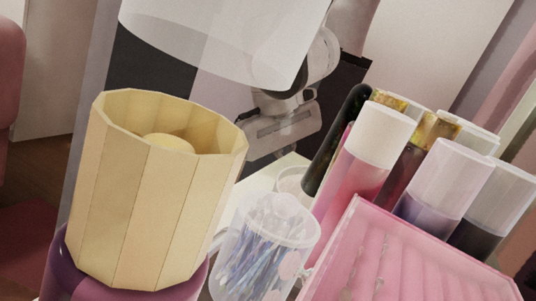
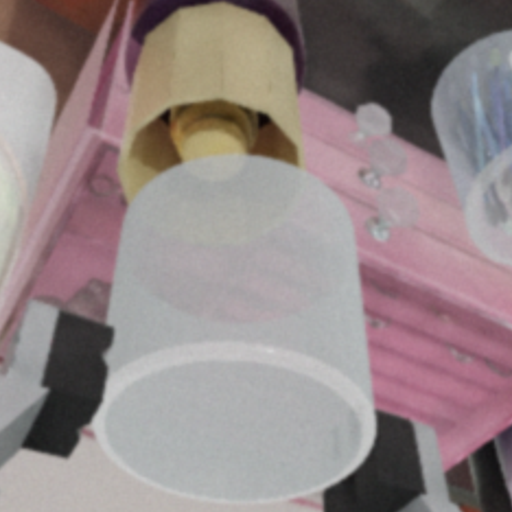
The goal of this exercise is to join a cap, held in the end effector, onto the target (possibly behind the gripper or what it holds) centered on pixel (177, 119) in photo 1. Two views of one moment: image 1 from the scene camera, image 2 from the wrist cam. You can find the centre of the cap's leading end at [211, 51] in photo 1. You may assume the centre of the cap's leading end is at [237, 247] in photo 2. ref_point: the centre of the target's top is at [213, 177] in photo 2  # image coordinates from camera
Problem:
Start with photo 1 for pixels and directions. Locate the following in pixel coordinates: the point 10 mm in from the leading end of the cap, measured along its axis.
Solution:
[223, 16]

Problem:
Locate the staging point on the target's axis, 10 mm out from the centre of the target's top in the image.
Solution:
[187, 86]

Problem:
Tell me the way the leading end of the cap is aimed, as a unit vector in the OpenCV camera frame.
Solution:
[-0.41, 0.84, 0.36]

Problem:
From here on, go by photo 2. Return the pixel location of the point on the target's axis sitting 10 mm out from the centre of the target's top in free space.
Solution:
[212, 204]

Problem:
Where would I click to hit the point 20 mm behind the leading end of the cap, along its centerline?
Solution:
[234, 319]

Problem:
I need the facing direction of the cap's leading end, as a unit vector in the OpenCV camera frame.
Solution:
[0.05, -0.72, 0.69]

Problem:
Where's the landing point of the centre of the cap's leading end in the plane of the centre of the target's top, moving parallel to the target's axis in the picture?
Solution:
[237, 188]

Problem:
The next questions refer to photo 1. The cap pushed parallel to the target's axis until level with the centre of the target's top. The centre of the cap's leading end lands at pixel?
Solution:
[190, 116]

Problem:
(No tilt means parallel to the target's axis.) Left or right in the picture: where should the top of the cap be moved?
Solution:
Left

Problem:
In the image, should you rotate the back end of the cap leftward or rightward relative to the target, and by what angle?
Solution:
Leftward, 3°

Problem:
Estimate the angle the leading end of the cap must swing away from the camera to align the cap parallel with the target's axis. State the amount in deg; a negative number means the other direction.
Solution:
-2

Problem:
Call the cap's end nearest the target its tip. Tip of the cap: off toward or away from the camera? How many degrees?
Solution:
Away, 2°

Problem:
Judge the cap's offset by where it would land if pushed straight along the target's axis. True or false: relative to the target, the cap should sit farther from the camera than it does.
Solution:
False

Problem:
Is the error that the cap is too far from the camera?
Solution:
Yes

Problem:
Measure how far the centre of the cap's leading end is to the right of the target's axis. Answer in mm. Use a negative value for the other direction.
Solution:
+3.4

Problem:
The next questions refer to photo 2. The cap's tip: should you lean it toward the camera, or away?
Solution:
away

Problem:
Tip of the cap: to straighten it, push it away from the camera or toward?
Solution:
Away
